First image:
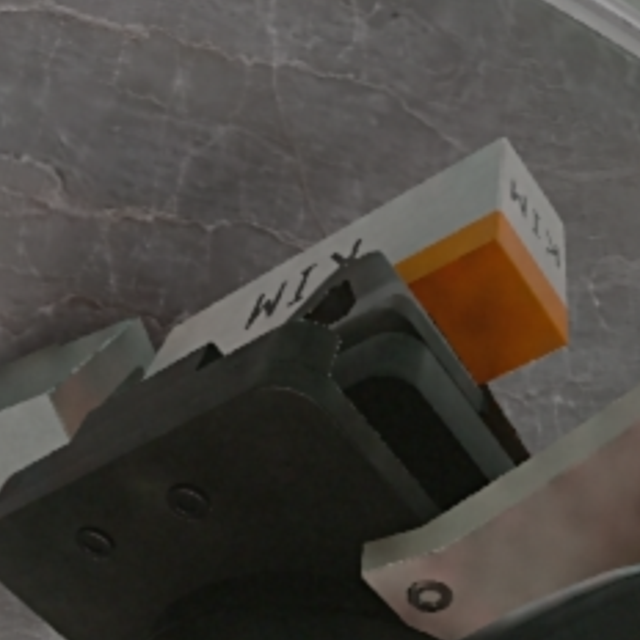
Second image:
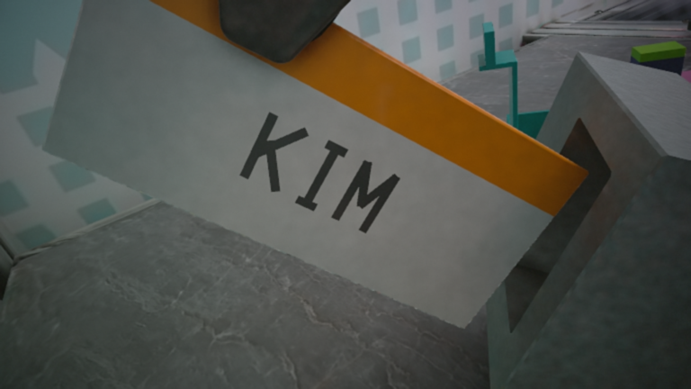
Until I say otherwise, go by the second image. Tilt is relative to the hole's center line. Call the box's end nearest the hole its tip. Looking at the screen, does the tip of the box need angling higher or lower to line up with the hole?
Higher

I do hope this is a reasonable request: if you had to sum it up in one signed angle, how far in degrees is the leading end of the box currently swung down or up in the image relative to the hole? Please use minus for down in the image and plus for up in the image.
-10°

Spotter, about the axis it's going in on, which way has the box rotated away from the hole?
Counterclockwise

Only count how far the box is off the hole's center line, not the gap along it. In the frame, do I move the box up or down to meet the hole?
up

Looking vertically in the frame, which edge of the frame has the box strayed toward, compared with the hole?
The bottom edge

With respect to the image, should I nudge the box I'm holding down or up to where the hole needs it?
up

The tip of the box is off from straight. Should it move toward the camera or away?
toward

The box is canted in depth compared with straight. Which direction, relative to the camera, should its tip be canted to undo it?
Toward the camera

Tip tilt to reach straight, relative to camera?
19° toward the camera.
